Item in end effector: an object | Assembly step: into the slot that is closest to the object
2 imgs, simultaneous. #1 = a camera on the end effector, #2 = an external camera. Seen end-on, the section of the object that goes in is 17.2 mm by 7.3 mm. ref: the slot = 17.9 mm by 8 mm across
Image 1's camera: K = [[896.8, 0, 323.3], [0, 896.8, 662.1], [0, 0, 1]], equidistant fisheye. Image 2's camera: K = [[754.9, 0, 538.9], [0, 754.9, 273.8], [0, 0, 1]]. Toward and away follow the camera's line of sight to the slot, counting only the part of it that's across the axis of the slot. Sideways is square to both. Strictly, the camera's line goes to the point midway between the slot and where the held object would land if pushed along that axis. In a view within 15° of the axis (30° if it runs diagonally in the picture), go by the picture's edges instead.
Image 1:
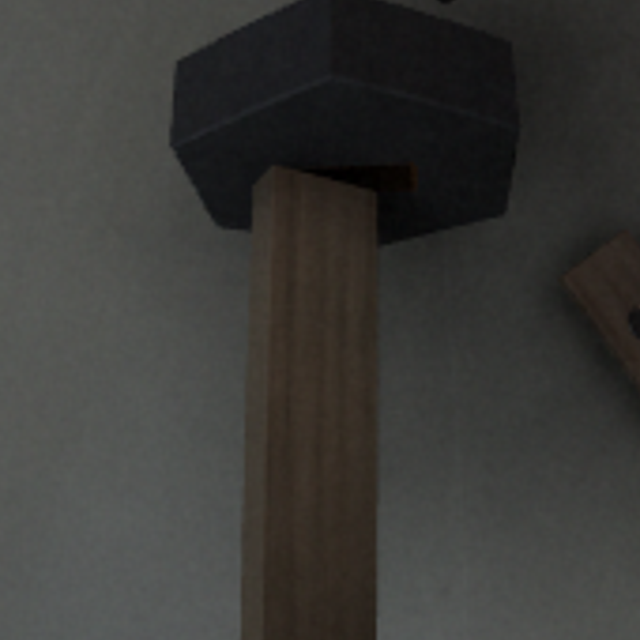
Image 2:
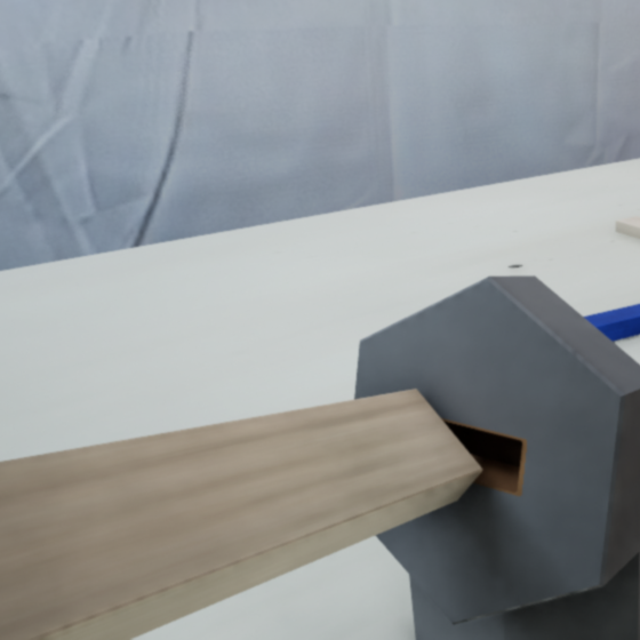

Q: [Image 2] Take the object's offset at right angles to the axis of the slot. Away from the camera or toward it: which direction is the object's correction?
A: Toward the camera.
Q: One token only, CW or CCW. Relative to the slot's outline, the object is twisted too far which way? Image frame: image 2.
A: CW
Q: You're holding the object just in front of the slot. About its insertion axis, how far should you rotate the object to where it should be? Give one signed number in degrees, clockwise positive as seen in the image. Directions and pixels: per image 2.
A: -35°
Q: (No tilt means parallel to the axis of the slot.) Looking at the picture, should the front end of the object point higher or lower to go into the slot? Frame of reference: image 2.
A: higher
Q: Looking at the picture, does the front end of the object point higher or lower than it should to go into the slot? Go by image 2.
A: lower
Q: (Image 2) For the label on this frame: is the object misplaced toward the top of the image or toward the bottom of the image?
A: Top
